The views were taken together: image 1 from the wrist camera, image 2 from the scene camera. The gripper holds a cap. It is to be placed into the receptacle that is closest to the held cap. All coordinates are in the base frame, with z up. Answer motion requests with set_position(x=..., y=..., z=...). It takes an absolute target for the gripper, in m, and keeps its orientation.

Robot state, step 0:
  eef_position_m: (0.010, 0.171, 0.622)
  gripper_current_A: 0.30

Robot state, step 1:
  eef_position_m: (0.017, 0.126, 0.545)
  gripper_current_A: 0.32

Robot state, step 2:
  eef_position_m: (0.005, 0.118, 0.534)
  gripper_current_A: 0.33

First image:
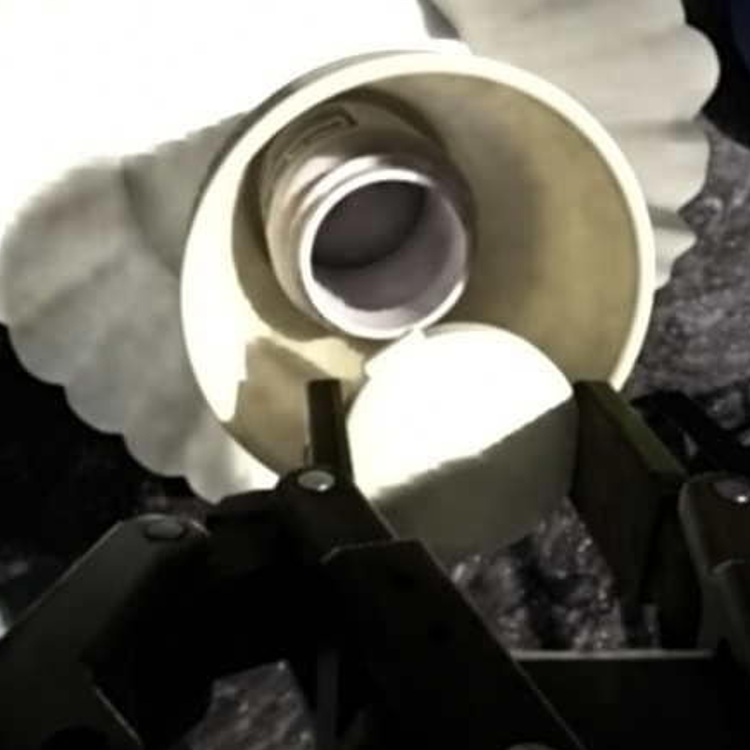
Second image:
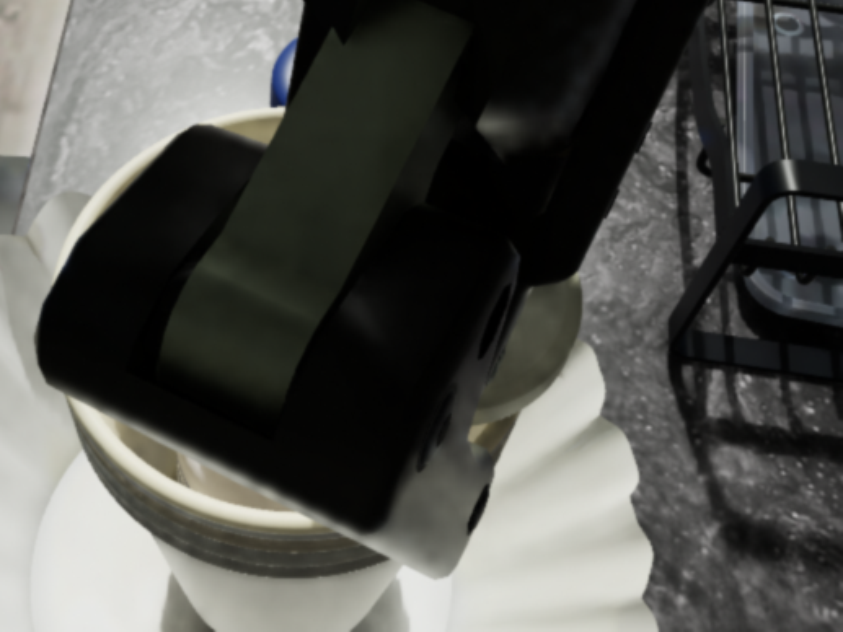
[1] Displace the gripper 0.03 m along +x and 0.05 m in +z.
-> set_position(x=0.035, y=0.118, z=0.584)
